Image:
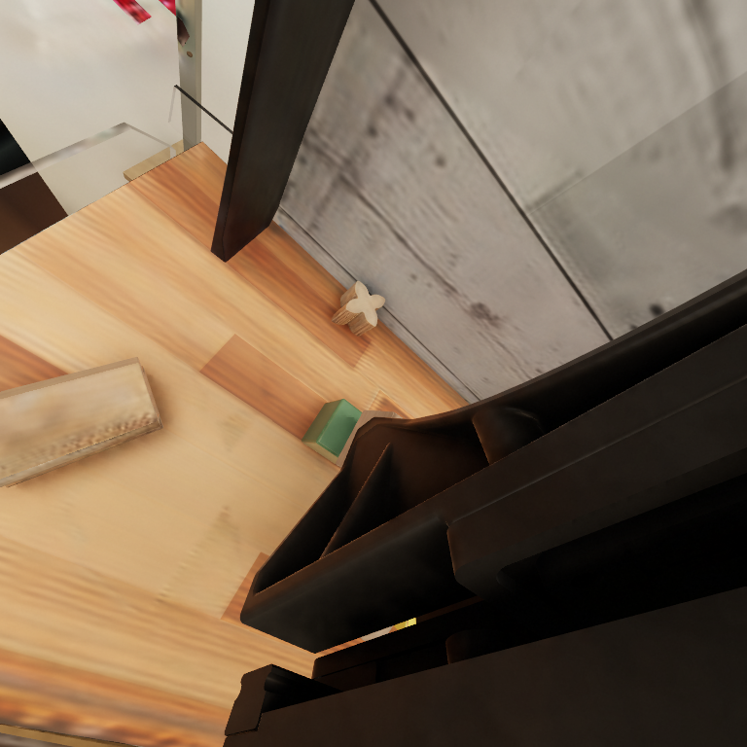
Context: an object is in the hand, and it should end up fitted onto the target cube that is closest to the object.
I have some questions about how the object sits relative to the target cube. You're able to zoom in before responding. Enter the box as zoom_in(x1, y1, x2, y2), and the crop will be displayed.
zoom_in(260, 380, 420, 540)
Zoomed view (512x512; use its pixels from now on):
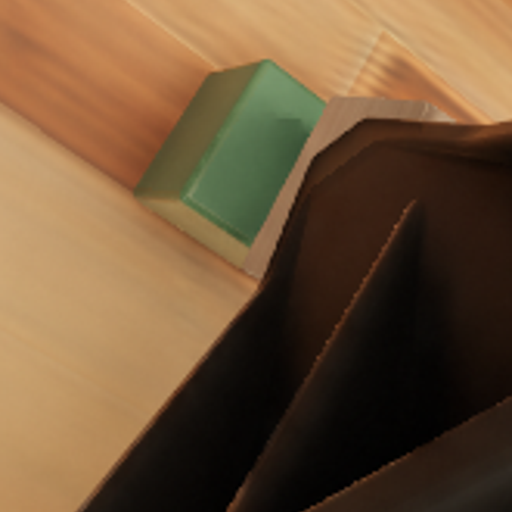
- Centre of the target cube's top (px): (286, 168)
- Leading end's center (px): (360, 222)
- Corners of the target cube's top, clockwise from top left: (268, 53), (381, 141), (305, 286), (177, 199)
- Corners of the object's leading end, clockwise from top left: (331, 93), (466, 182), (389, 349), (238, 267)
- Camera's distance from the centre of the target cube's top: 16.6 cm
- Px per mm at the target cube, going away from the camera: 5.0
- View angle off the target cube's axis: 26°
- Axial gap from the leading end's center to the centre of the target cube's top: 2.11 cm
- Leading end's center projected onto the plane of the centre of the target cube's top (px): (299, 215)
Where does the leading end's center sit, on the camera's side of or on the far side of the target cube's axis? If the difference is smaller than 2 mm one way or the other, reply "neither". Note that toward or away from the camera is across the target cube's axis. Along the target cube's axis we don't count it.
Far side
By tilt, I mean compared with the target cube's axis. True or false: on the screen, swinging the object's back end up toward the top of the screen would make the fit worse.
False
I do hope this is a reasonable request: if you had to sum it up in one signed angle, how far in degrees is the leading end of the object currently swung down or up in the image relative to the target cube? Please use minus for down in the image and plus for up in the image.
+6°
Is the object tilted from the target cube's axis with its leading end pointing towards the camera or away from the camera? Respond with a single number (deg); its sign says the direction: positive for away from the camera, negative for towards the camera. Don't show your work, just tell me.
3
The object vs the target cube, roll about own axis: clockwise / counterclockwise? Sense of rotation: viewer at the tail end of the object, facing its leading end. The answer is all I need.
Counterclockwise
